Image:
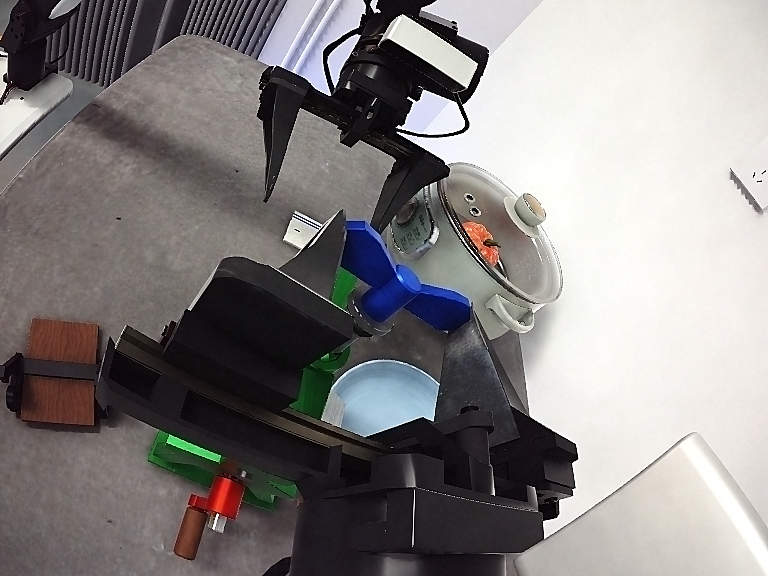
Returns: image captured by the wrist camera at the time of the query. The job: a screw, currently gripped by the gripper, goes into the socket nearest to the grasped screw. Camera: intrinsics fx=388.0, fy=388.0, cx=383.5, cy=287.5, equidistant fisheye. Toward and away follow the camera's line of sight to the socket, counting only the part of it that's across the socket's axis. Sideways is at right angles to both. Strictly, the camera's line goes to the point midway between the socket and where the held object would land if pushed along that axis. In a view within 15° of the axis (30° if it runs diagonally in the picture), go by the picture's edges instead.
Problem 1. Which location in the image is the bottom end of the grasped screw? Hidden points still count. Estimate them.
[331, 343]

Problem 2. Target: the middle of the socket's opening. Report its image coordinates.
[323, 341]

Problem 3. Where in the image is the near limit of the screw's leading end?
[325, 349]

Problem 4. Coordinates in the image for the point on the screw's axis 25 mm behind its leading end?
[365, 314]

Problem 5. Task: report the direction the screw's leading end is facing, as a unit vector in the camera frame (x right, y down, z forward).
[-0.67, 0.58, 0.46]

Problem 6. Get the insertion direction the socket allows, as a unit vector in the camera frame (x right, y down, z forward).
[-0.54, 0.50, 0.68]

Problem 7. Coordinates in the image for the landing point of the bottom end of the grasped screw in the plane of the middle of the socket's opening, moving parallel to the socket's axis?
[327, 346]

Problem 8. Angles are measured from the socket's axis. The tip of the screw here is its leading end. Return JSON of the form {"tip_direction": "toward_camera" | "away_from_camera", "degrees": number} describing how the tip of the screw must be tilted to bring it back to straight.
{"tip_direction": "away_from_camera", "degrees": 15}

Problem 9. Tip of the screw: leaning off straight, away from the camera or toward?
Toward

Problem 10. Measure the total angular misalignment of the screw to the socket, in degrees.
16
